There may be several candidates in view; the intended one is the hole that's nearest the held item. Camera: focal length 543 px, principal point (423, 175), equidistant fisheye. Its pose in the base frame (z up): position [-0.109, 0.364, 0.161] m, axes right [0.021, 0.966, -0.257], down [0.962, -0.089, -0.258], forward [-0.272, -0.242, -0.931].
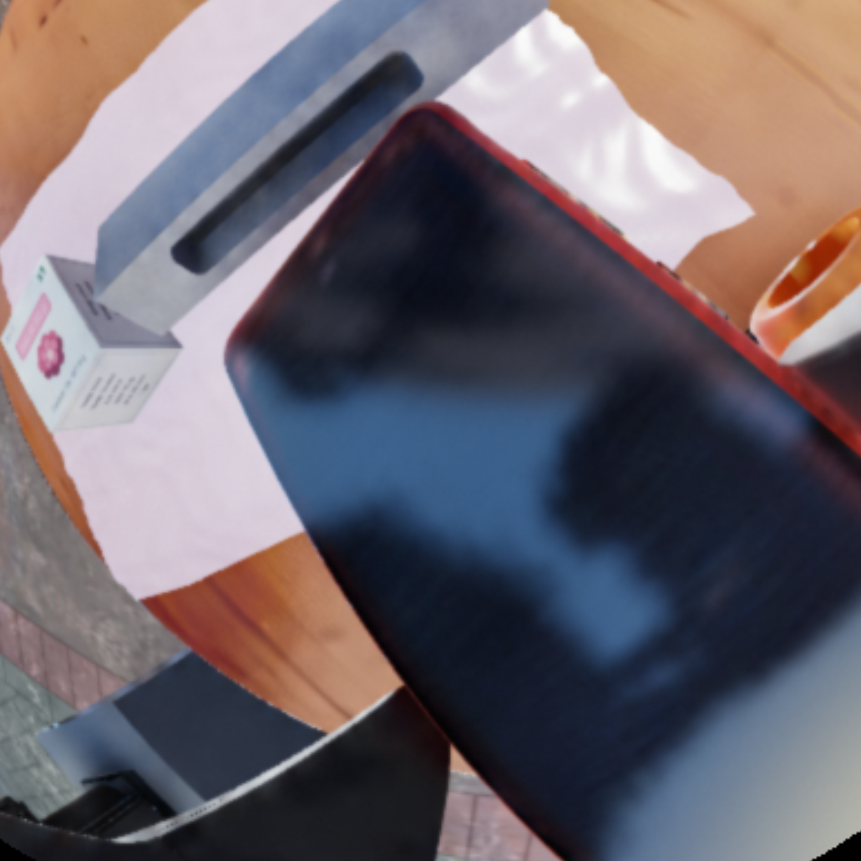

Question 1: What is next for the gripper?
Tilt the held item's rear end 8.2° left and 3.1° closer to the camera, pivoting on its leading end. Turn it 9.0° clockwise, as seen from its rear end. Shift the held item 1 mm left and 6 mm closer to the camera. Then push it straight in.
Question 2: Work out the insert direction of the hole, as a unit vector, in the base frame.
[-0.72, -0.53, -0.45]
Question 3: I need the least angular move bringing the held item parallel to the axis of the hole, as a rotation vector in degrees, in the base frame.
[6, -3, -6]
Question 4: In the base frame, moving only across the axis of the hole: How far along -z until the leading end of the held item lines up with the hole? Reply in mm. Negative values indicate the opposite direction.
-5
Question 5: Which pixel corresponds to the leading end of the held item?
(322, 233)
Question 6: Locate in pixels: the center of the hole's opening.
(290, 168)
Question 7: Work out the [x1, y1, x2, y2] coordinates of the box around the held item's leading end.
[228, 102, 430, 344]
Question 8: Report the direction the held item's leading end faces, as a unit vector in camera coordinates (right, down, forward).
[-0.54, -0.51, 0.67]
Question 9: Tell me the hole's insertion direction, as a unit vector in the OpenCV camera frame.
[-0.41, -0.53, 0.74]
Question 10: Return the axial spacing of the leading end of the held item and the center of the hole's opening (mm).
20
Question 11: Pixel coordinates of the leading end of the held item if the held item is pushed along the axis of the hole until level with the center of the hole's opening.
(300, 184)
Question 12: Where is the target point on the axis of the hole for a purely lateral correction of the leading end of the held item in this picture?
(310, 217)
